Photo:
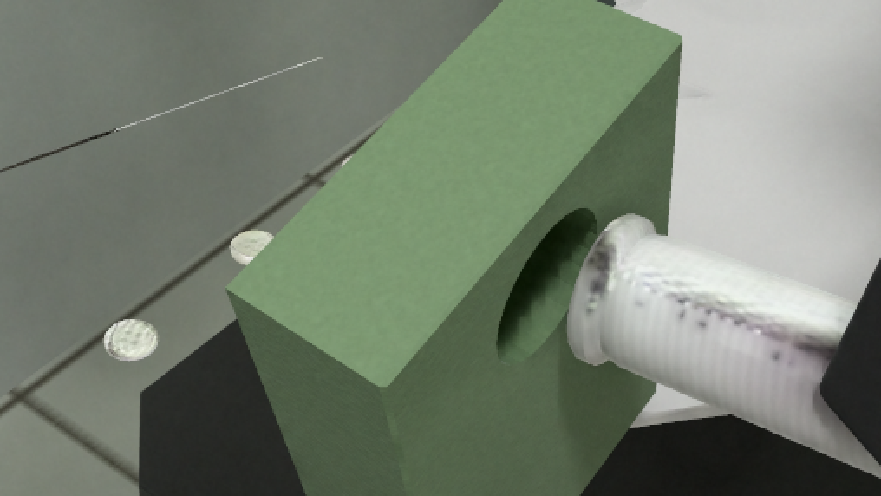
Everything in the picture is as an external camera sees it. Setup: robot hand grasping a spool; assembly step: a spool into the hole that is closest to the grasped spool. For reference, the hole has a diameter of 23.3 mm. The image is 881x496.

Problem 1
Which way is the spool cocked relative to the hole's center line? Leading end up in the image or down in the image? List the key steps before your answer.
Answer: Leading end at (601, 284)
30 mm back along its center line: (815, 365)
If it were straight, that would be at (804, 393)
The difference has a component of 29.1 px up in the image
At about 7.87 px/mm, that's 29.1 / 7.87 = 3.7 mm
Its tail end leans asin(3.7 / 30) = 7° that way, so its leading end points down in the image
Answer: Down
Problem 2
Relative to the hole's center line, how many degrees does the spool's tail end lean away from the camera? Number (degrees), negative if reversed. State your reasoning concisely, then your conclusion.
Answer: If it were straight, the spool would be seen about 73° from end-on
It's seen about 71° from end-on
Its tail end leans 73 - 71 = 2° toward the camera, so its leading end points away from the camera
Answer: -2
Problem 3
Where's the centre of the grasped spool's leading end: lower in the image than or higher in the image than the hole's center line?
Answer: Higher
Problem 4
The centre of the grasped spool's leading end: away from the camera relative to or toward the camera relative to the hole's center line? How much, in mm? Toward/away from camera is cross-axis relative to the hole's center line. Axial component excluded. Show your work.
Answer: Leading end at (601, 284), hole at (548, 287)
Gap along the axis ≈ 2.5 mm
Pushed straight in, it lands at (586, 276)
Its miss has a component of 28.0 px away from the camera
Scale that way ≈ 2.4 px/mm
Offset = 28.0 / 2.4 = 11.7 mm
Answer: 11.7 mm away
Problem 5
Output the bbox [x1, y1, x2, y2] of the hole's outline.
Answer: [496, 207, 596, 365]
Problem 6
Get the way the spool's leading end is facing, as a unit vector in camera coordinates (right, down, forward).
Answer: [-0.80, -0.30, 0.52]
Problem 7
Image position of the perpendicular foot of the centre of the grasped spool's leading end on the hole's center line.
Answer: (564, 296)
